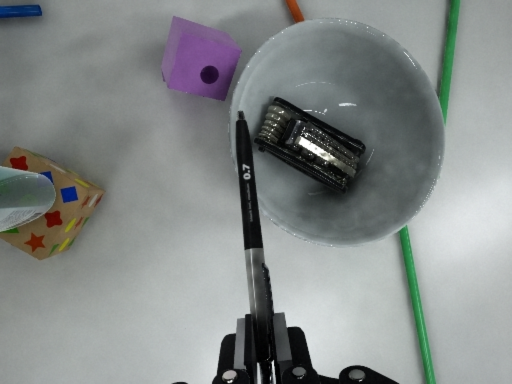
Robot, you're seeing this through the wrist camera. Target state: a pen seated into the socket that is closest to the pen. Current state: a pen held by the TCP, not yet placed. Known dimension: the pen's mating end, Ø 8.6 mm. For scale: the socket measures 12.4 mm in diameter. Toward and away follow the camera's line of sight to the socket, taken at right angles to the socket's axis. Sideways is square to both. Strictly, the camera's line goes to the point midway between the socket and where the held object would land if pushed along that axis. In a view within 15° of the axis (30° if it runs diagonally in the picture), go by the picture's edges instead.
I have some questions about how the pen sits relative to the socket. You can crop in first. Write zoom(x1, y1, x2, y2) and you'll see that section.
zoom(130, 0, 290, 160)
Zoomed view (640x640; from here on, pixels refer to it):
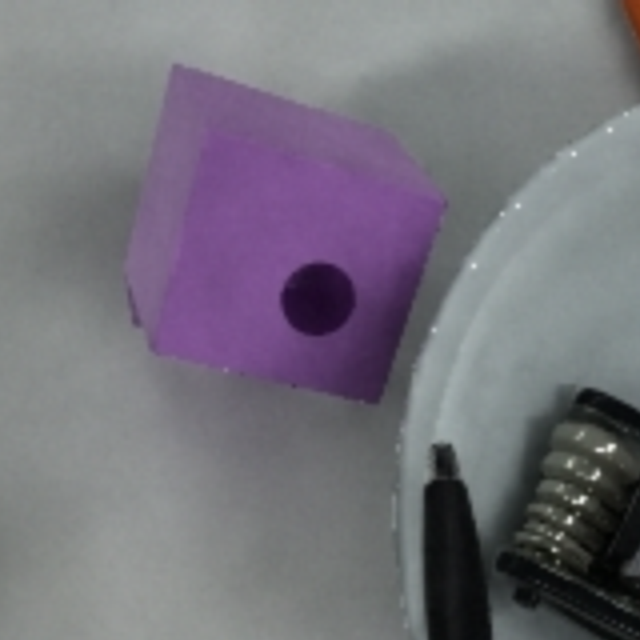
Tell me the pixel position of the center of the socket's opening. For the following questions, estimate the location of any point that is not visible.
(318, 299)
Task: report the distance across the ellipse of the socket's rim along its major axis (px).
75 px
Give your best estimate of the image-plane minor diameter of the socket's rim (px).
72 px
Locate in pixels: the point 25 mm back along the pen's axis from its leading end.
(456, 609)
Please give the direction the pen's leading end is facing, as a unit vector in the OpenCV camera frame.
[-0.10, -0.93, 0.34]
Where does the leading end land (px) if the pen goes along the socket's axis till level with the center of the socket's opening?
(348, 293)
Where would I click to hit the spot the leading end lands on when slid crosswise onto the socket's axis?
(404, 455)
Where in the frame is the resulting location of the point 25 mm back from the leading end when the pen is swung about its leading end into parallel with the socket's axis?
(493, 535)
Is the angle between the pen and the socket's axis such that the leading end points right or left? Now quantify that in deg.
Right, 21.1°
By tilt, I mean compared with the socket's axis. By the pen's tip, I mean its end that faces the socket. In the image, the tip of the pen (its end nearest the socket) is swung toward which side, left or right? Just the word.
right
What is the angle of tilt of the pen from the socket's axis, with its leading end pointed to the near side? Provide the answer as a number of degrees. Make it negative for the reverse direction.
24.8
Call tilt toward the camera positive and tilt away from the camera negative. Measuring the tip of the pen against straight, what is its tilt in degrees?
+24.8°
